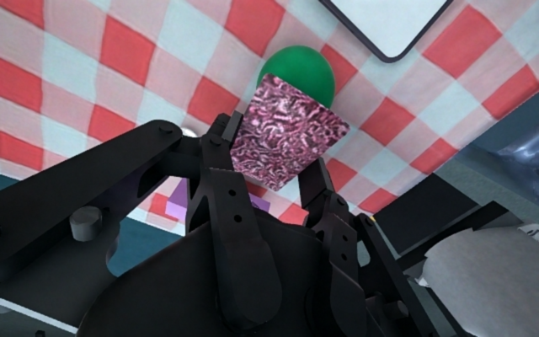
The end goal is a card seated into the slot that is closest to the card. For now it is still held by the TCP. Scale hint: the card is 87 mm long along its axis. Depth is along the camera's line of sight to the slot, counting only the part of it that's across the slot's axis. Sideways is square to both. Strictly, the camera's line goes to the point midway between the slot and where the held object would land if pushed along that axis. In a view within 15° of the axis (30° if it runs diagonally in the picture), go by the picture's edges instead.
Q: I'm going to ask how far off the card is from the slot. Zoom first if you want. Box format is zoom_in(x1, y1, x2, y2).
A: zoom_in(170, 70, 340, 240)
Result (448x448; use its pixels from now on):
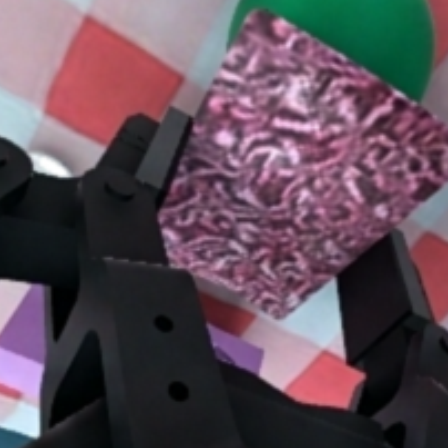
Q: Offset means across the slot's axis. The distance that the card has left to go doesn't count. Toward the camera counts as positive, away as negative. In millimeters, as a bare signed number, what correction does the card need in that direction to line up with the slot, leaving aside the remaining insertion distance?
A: -4
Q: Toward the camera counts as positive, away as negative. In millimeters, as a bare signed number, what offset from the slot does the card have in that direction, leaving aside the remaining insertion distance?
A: 4
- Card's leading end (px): [207, 282]
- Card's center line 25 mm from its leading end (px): [240, 242]
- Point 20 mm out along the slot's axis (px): [189, 304]
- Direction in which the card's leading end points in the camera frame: [-0.47, 0.51, 0.72]
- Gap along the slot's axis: 42 mm
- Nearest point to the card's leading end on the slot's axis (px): [211, 274]
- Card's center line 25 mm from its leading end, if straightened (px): [239, 240]
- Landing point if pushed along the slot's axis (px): [166, 334]
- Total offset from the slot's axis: 4 mm
